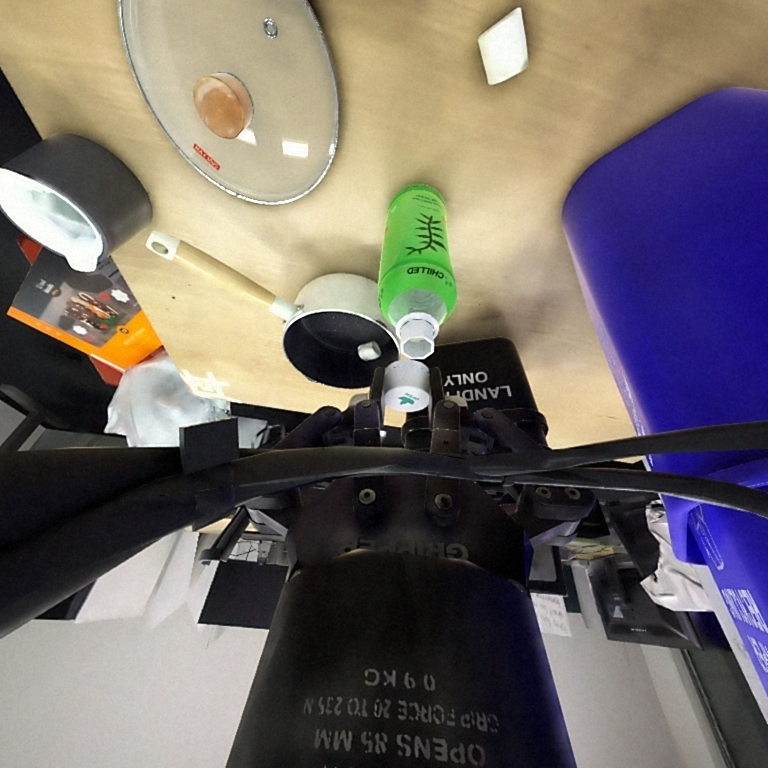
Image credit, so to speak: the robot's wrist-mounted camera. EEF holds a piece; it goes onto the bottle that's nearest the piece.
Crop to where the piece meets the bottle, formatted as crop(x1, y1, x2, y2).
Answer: crop(350, 300, 470, 420)
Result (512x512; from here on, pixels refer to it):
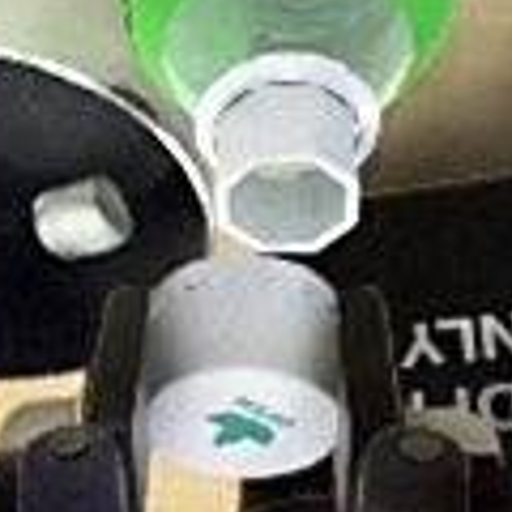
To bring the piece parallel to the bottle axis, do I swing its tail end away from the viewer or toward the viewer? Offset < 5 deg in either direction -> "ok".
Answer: ok
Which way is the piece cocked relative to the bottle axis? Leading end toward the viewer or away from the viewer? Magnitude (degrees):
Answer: 0.6 deg toward
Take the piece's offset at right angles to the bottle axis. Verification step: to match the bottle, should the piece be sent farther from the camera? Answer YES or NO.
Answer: YES
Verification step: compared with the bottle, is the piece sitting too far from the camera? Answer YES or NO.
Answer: NO
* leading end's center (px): (244, 315)
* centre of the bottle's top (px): (286, 205)
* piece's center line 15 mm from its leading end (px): (243, 396)
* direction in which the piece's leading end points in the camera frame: [0.05, -0.81, 0.58]
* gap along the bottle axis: 25.9 mm
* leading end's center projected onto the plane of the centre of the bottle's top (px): (246, 193)
